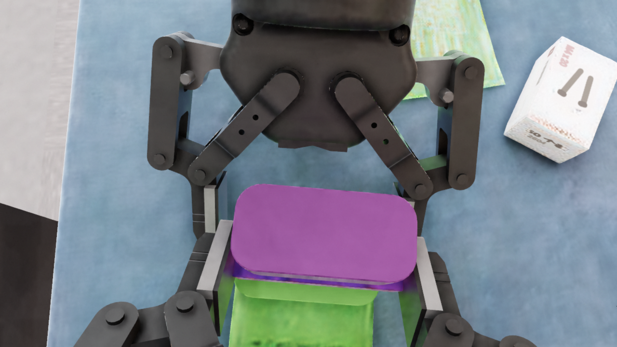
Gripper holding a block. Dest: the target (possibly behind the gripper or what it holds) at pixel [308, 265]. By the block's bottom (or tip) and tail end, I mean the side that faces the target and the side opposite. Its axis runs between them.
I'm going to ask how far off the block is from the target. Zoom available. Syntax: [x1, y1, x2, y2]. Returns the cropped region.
[170, 77, 440, 347]
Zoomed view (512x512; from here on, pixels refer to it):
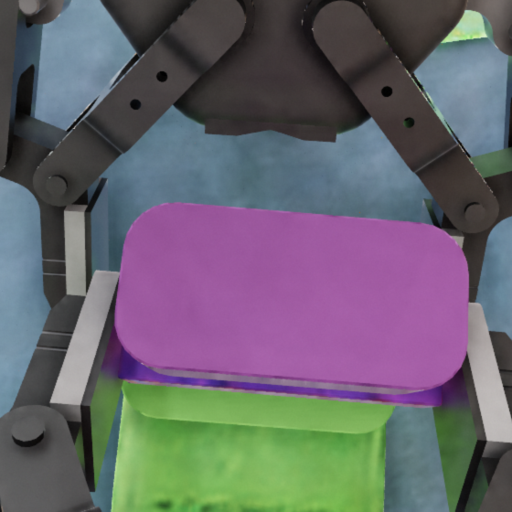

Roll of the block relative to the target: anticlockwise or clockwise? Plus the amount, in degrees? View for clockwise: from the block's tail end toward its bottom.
0°

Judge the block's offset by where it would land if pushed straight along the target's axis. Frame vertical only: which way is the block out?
Toward the top
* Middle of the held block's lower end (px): (281, 321)
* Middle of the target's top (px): (262, 357)
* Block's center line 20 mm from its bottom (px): (285, 310)
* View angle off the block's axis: 7°

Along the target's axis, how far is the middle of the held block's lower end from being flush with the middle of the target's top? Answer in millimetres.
Can't tell exactly from nearly end-on: about 0 to 13 mm. A side view would help.
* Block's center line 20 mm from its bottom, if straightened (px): (286, 310)
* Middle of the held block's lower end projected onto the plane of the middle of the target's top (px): (281, 322)
